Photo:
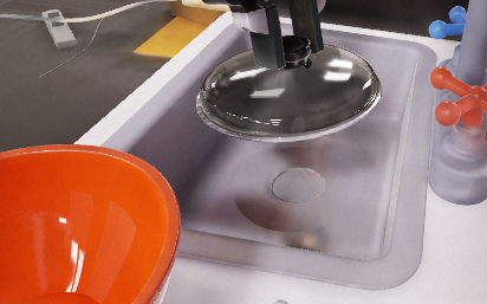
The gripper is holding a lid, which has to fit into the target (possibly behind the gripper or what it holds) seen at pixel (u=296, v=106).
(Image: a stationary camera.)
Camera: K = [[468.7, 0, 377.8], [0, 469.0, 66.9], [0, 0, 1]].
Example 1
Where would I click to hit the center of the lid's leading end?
(292, 92)
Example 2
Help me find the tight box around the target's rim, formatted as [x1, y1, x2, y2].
[70, 25, 421, 264]
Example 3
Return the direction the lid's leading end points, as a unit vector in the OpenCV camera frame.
[0.00, 0.90, 0.43]
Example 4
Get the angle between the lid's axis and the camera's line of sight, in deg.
61.8 deg
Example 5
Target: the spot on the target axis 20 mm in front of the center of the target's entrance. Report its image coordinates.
(296, 81)
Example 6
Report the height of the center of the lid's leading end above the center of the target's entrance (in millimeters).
10.4 mm
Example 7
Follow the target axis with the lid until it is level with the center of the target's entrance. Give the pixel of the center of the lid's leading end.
(292, 105)
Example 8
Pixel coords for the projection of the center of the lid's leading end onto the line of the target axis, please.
(296, 93)
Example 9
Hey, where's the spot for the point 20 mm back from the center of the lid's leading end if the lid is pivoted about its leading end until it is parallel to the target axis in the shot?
(291, 66)
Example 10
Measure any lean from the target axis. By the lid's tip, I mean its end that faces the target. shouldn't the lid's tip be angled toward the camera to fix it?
no
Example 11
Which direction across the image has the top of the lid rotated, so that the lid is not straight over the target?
Left
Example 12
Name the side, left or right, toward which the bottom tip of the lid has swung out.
right
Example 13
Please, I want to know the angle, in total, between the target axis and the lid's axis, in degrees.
5.8 deg
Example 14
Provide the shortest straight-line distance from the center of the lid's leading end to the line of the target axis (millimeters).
3.1 mm
